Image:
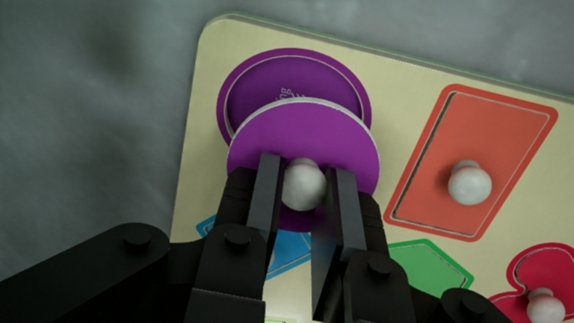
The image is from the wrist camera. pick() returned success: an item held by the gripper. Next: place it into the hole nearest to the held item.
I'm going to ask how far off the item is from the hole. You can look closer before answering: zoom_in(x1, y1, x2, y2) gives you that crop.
zoom_in(180, 0, 450, 270)
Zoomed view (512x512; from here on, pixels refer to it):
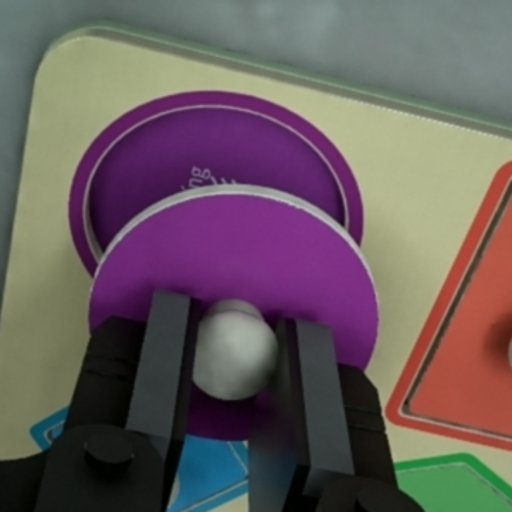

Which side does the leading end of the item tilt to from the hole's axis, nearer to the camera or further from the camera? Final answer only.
Further

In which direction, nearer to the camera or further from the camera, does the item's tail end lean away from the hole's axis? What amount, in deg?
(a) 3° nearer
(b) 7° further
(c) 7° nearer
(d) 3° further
c

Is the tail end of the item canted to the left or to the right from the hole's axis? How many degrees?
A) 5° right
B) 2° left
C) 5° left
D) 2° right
D

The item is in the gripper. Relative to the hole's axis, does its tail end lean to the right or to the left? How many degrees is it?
Right, 2°

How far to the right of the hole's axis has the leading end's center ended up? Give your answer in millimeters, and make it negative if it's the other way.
4

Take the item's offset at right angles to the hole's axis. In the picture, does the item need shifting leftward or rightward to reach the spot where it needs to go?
It needs shifting leftward.

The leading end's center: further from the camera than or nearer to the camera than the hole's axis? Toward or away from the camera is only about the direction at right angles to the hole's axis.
Nearer

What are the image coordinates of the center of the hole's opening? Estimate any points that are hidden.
[214, 225]

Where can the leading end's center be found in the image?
[232, 314]

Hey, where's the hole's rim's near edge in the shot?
[226, 107]

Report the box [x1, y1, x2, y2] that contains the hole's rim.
[86, 107, 346, 327]

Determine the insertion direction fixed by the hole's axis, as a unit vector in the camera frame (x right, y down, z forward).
[0.08, -0.61, 0.79]

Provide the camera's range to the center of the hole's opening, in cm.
17.8 cm

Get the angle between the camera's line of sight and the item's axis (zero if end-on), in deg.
31°

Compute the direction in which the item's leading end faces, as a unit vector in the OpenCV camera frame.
[0.04, -0.51, 0.86]

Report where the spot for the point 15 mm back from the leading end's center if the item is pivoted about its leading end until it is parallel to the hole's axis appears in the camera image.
[226, 382]

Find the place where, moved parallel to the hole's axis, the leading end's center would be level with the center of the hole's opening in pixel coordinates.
[241, 225]

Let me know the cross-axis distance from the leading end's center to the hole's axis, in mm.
4 mm
